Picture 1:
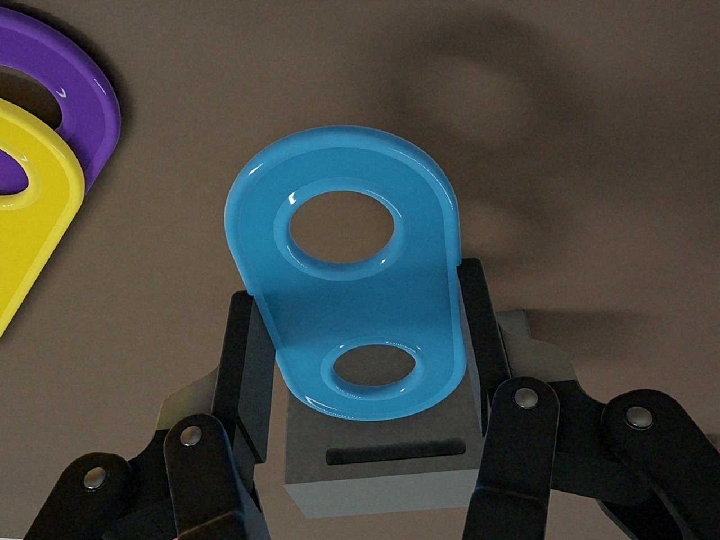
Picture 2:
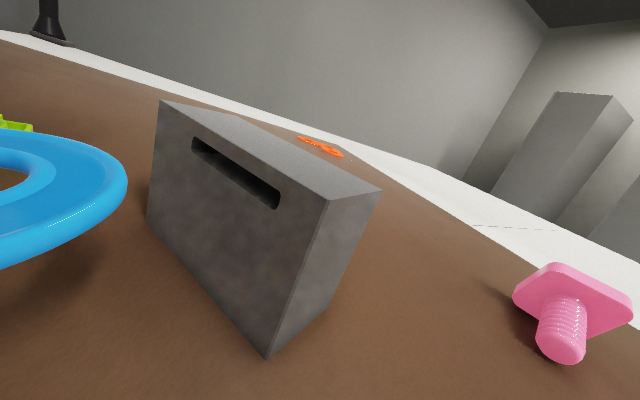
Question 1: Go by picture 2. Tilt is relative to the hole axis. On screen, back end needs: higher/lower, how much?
Higher, 7°

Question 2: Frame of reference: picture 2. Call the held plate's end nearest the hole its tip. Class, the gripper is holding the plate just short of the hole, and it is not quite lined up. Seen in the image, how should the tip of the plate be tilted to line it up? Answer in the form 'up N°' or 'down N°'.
down 7°

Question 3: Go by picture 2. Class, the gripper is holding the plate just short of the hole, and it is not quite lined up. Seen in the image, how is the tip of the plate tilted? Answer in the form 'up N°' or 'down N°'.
up 7°

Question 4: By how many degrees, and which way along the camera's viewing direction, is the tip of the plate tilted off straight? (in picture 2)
2° toward the camera

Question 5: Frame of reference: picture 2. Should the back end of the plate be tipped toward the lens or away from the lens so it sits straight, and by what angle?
Toward the lens, 2°
